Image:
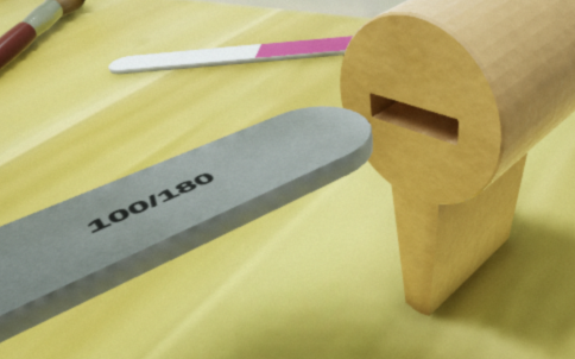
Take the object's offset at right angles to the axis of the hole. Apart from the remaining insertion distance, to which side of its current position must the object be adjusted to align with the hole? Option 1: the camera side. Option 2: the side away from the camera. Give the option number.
2
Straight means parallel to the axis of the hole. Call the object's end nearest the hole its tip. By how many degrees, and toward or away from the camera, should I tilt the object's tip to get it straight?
6 degrees, away from the camera.
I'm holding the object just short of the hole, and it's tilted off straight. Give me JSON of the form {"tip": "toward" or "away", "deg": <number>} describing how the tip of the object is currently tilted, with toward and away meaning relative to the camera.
{"tip": "toward", "deg": 6}
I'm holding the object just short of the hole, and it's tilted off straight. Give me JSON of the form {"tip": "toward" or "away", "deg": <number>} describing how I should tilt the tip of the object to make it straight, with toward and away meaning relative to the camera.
{"tip": "away", "deg": 6}
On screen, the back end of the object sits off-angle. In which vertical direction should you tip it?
Down
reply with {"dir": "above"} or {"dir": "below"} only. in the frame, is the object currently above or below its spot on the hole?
{"dir": "above"}
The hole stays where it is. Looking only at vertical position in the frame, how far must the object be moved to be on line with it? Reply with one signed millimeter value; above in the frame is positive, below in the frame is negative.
-5 mm
